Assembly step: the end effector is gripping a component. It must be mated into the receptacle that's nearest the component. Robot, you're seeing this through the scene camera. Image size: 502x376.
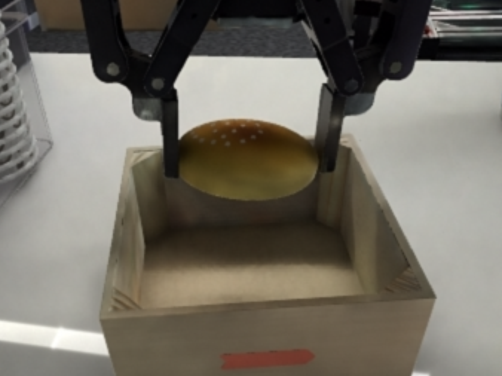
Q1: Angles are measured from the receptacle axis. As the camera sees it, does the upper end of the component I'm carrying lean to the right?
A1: Yes

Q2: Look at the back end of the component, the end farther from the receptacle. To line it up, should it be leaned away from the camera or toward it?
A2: Toward it

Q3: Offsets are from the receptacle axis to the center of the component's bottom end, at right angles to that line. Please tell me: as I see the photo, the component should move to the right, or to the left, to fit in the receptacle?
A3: To the right

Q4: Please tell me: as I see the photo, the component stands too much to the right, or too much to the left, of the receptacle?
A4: Too much to the left

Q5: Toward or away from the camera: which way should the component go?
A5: Toward the camera

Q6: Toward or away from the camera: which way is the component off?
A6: Away from the camera

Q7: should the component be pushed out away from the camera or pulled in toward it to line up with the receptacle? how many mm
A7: pulled in toward the camera, 15 mm
